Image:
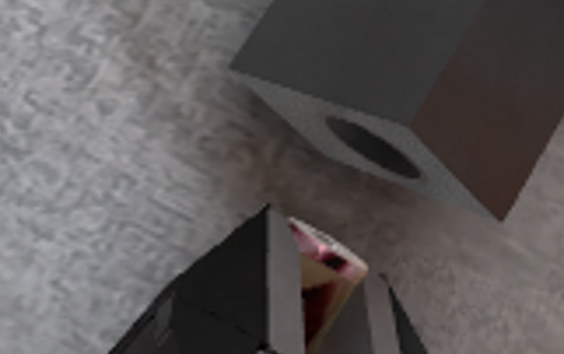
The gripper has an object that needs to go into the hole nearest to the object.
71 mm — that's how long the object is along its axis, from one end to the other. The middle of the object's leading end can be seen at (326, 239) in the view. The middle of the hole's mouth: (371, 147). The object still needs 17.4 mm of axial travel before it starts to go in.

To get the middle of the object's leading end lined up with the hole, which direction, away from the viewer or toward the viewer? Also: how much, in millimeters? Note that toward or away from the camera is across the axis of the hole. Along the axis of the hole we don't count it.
Can't tell exactly from this view: somewhere between 10.0 mm toward and 3.0 mm away. A closer look or another angle would help.

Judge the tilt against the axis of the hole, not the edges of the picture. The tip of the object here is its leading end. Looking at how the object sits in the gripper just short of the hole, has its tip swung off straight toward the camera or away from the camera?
Its tip has swung 11° toward the camera.
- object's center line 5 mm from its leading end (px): (311, 264)
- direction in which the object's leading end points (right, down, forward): [0.53, -0.85, 0.08]
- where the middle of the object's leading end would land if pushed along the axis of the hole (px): (377, 156)
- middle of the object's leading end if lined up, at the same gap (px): (319, 232)
